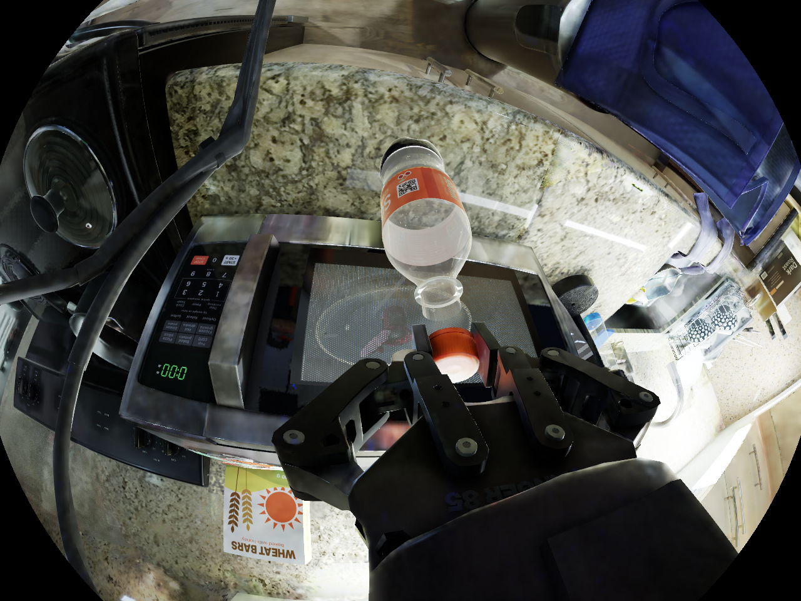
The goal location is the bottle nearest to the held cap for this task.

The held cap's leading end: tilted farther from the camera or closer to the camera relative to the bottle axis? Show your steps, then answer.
If it were straight, the held cap would be seen about 63° from end-on
It's seen about 52° from end-on
Its back end leans 63 - 52 = 11° closer to the camera, so its leading end points farther from the camera
Final answer: farther
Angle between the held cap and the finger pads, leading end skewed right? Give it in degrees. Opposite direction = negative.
1
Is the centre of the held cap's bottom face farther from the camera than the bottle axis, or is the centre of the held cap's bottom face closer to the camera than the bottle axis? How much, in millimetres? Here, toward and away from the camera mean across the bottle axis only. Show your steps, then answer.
Leading end at [449, 345], bottle at [439, 294]
Gap along the axis ≈ 43.1 mm
Pushed straight on, it lands at [437, 285]
Its miss has a component of 8.7 px closer to the camera
Scale that way ≈ 0.93 px/mm
Offset = 8.7 / 0.93 = 9.4 mm
Final answer: closer, 9.4 mm
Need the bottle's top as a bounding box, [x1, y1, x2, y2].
[414, 277, 463, 308]
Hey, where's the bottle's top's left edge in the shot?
[414, 298]
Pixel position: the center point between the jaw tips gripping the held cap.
[446, 338]
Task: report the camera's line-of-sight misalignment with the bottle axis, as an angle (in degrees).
53°
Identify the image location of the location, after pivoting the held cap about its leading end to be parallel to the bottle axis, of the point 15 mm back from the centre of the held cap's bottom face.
[453, 369]
